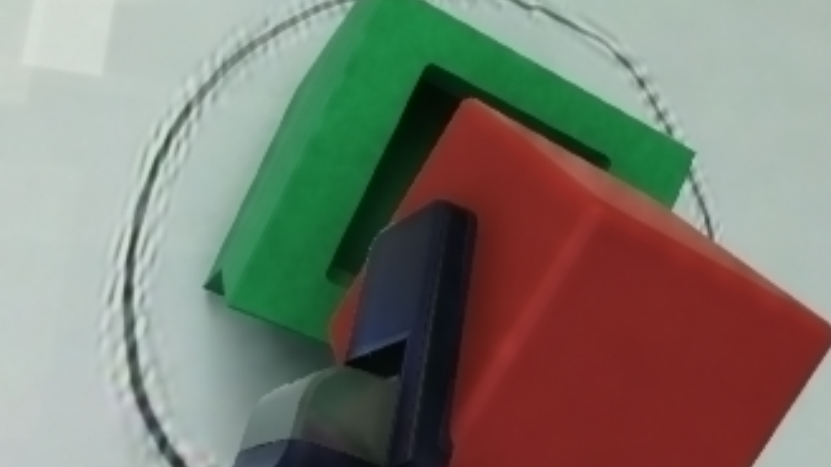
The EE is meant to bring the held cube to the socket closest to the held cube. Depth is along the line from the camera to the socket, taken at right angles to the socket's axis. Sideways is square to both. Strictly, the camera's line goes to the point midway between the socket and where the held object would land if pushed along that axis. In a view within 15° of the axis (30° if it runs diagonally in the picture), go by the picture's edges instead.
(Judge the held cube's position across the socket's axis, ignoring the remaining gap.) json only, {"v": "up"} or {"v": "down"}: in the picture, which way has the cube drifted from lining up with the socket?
{"v": "down"}

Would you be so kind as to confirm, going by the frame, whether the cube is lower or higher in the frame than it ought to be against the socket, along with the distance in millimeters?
Lower, 6 mm

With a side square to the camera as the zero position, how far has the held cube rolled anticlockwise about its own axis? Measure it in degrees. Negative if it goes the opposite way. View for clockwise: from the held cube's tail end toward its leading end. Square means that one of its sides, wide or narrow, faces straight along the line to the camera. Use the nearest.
+23

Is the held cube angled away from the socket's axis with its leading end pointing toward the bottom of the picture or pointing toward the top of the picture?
Up

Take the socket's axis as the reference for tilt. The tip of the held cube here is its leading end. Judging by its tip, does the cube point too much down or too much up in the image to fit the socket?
up

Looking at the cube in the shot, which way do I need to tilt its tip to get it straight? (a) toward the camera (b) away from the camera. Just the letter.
b

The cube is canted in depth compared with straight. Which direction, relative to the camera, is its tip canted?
Toward the camera

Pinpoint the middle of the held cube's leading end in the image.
(499, 260)

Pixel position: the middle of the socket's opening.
(477, 215)

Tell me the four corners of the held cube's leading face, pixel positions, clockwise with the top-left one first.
(464, 92), (657, 200), (530, 403), (322, 327)

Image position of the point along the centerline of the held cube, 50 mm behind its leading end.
(634, 430)

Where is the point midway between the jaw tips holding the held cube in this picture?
(557, 271)

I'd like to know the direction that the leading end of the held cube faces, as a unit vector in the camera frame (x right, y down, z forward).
[-0.32, -0.27, 0.91]

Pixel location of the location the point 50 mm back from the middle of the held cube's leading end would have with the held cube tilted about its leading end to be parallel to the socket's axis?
(637, 333)

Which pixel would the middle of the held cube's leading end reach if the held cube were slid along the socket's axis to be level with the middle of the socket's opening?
(458, 238)

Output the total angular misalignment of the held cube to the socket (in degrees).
16°
